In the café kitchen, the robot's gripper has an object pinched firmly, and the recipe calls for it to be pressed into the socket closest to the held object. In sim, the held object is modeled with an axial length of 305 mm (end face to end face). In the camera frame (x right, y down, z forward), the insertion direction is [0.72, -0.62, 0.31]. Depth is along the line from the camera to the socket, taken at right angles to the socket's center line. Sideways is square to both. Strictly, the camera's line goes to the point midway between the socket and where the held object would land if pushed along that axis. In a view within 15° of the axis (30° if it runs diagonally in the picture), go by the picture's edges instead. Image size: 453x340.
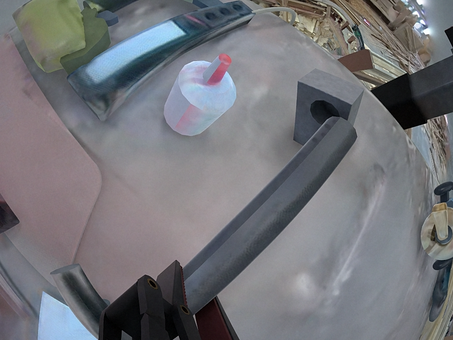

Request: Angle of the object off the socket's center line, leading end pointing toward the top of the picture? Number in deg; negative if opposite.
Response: 1
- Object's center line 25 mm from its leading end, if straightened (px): (330, 143)
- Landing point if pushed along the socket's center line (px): (348, 121)
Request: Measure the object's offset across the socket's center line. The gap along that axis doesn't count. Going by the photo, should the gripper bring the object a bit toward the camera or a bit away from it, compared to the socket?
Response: A bit away from the camera, 16.5 mm.
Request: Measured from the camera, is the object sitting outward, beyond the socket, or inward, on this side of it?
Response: Inward
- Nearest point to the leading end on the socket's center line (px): (316, 122)
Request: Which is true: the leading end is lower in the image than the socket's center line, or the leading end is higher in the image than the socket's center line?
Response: Lower
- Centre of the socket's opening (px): (324, 114)
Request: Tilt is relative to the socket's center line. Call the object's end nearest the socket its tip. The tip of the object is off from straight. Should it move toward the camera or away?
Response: away
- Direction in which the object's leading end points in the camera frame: [0.71, -0.66, 0.23]
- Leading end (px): (341, 130)
